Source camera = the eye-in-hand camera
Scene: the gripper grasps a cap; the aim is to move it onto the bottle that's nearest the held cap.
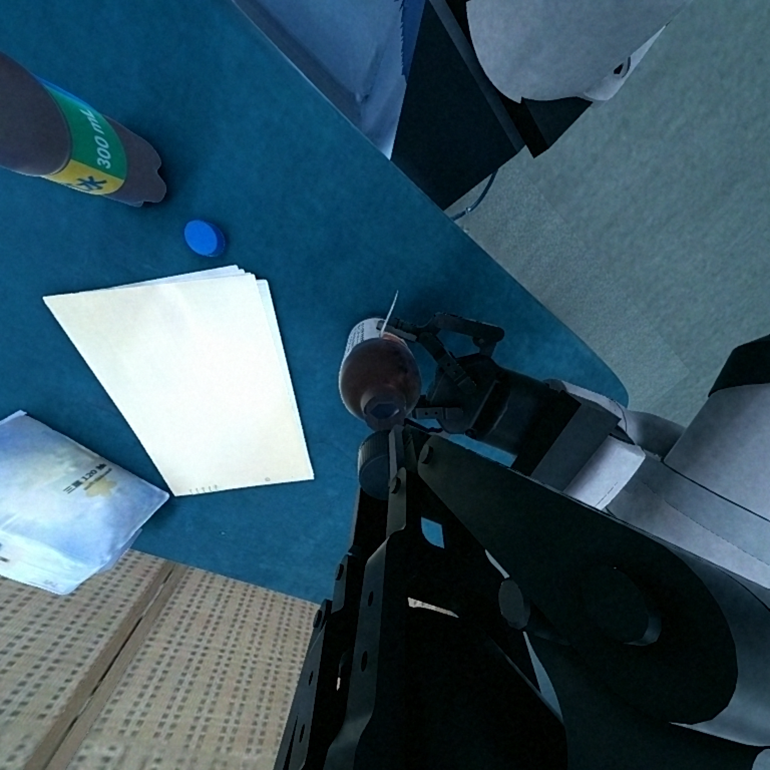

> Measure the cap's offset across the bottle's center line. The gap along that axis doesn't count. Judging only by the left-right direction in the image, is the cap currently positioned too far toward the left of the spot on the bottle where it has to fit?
Yes
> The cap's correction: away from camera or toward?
Toward the camera.
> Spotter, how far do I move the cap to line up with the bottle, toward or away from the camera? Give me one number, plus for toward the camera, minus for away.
+7.5 mm
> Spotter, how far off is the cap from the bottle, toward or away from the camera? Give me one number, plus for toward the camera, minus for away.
-7.5 mm
